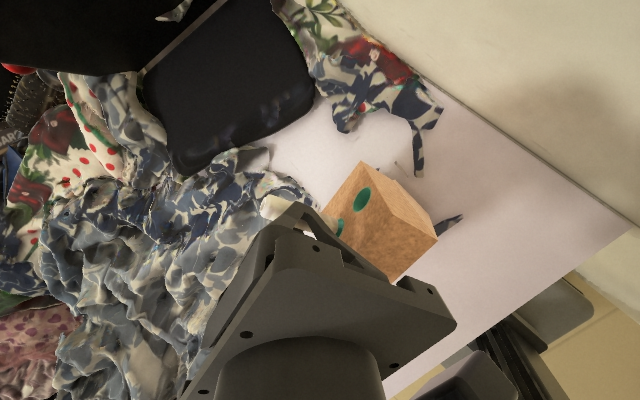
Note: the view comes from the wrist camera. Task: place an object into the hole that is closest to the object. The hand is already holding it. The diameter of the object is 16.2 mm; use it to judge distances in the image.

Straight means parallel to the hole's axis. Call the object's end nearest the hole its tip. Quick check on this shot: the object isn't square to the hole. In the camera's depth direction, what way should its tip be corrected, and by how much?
Toward the camera, 6.2°
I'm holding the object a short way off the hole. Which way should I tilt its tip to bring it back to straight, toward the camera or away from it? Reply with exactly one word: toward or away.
toward
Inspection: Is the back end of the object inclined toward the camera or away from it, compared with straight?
The back end is inclined 6.2° toward the camera.
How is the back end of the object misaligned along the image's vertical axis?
Tilted down
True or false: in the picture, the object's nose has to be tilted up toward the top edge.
False
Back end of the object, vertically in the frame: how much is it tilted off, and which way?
6.5°, down
